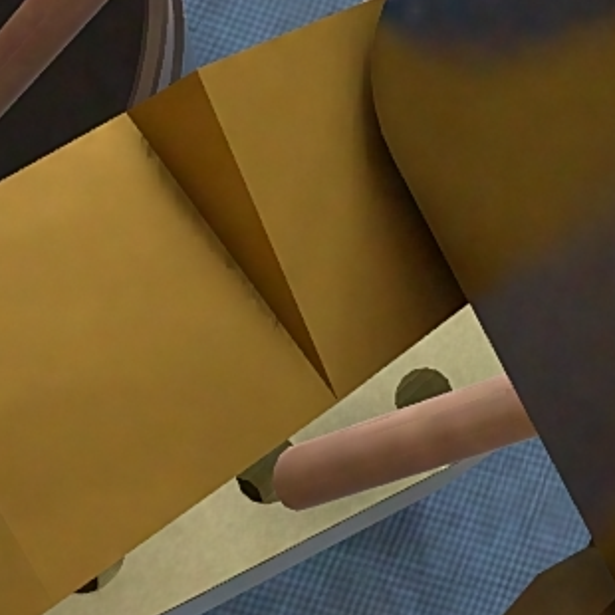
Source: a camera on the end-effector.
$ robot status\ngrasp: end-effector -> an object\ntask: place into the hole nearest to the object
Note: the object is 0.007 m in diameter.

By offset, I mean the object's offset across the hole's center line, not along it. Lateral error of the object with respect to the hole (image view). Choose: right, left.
Right

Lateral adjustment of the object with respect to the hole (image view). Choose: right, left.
Left

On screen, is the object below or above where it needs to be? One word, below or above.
below

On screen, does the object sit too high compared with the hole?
No

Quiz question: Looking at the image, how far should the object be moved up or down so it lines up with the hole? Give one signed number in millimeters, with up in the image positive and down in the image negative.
+3.0 mm

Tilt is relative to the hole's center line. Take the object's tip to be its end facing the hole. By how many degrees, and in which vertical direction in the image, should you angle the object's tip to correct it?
4° up

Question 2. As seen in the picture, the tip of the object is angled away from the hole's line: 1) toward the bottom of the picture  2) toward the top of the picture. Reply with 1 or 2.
1

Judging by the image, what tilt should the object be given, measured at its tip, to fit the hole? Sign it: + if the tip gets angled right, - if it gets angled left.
25°
